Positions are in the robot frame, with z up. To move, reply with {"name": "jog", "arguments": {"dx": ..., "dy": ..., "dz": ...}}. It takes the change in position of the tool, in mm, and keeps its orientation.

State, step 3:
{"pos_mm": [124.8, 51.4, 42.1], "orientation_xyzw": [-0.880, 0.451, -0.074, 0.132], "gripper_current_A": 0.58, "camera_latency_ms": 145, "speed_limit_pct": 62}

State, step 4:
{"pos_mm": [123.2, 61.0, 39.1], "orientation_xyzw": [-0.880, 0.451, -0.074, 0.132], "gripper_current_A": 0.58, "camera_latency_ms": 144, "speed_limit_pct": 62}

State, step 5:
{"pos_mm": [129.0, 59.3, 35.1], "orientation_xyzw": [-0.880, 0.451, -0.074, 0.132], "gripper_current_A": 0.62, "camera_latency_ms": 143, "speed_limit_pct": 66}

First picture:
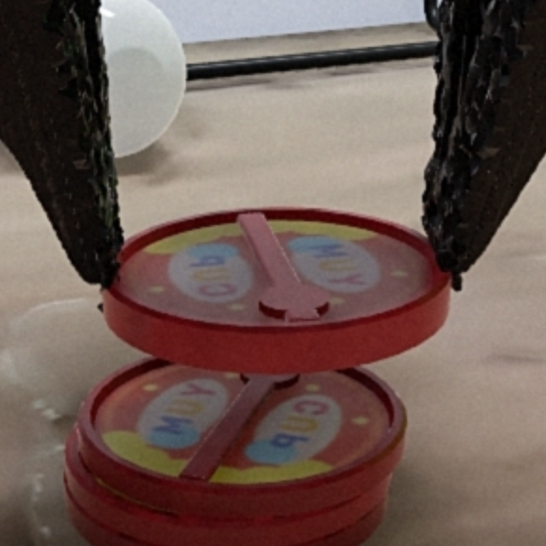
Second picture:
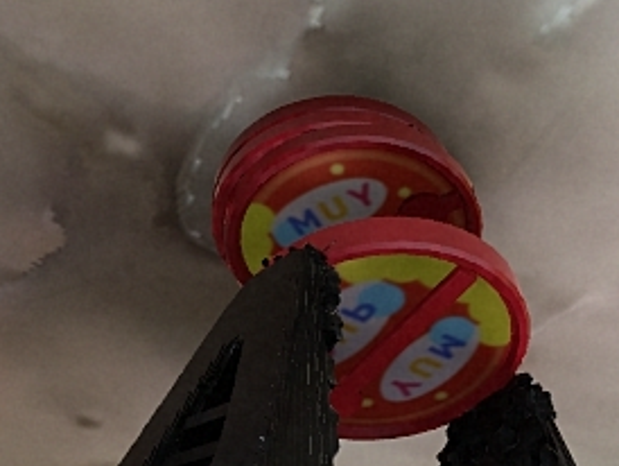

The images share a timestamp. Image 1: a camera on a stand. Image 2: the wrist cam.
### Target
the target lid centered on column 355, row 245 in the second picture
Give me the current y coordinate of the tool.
59.3 mm
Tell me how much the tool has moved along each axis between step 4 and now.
[5.8, -1.7, -4.0]
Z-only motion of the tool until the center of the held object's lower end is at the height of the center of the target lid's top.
{"name": "jog", "arguments": {"dx": 0.0, "dy": 0.0, "dz": -17.2}}
